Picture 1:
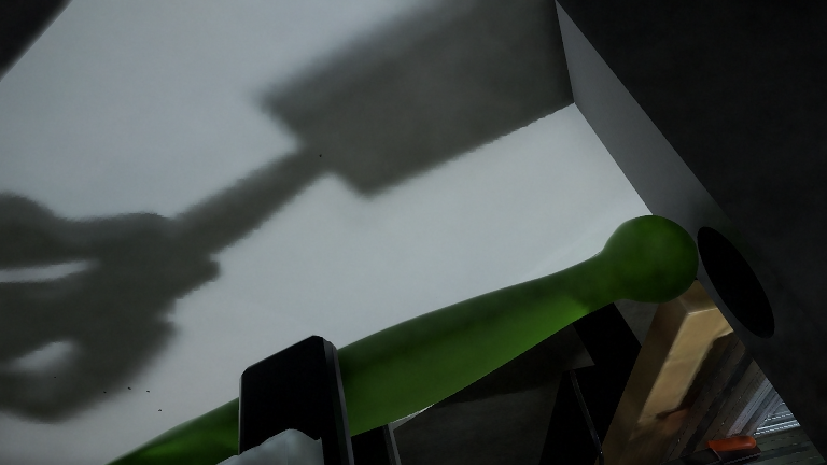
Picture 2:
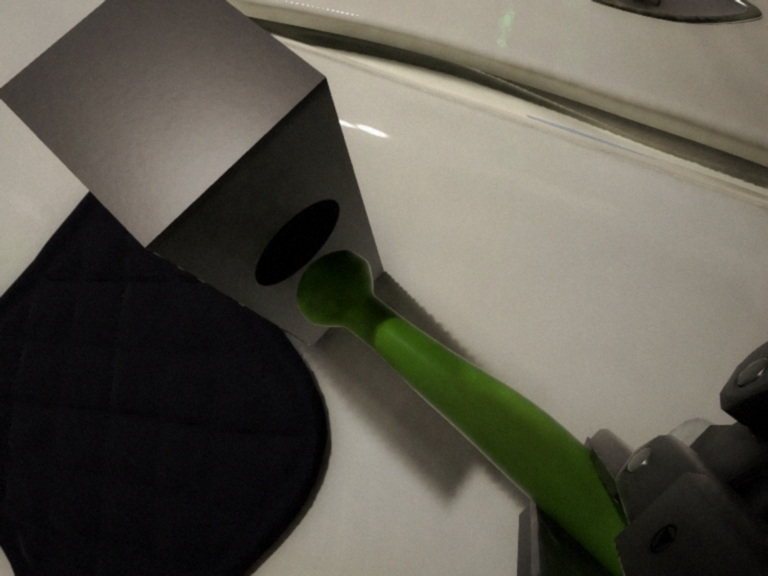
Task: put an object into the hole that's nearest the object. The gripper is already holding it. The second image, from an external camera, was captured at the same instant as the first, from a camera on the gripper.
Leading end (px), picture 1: (693, 243)
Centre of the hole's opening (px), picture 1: (732, 282)
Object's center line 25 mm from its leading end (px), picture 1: (573, 292)
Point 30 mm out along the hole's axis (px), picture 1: (585, 349)
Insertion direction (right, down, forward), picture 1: [0.88, -0.45, -0.15]
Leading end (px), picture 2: (310, 266)
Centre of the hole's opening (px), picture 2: (299, 243)
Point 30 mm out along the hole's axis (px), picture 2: (393, 328)
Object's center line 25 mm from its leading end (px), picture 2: (382, 332)
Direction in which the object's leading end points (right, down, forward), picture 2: [-0.73, -0.65, 0.19]
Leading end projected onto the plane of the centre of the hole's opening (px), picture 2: (305, 261)
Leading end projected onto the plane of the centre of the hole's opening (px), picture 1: (703, 238)
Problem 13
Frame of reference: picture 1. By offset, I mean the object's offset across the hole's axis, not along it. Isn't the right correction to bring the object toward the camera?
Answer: Yes
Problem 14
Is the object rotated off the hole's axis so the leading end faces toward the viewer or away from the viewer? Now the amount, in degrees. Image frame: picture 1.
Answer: 1° toward
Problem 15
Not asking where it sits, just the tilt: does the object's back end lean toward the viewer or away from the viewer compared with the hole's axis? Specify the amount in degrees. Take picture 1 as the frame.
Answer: 1° away
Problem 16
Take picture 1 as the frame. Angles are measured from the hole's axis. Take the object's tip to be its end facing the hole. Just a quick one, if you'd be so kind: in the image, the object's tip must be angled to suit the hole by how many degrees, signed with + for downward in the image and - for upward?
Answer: -3°
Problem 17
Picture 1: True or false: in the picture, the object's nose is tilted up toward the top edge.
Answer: False
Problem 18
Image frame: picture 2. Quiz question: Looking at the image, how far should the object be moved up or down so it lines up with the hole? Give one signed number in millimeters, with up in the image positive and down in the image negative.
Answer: +2.3 mm
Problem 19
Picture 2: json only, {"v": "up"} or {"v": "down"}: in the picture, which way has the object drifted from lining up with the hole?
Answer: {"v": "down"}
